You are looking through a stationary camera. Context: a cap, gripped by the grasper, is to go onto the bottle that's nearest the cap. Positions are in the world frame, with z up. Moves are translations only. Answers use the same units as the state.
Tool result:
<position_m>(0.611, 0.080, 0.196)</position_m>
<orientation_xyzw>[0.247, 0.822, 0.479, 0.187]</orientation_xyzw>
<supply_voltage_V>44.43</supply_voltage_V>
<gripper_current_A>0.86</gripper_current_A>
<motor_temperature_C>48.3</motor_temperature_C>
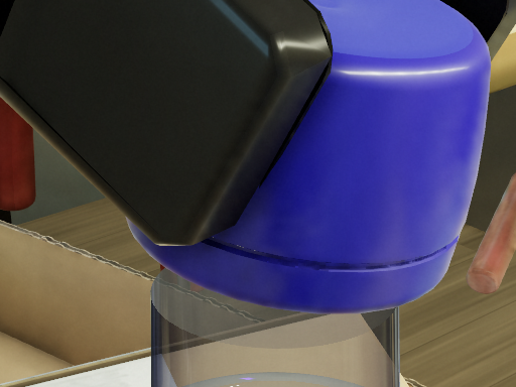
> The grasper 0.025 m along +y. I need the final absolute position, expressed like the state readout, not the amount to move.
(0.611, 0.105, 0.196)
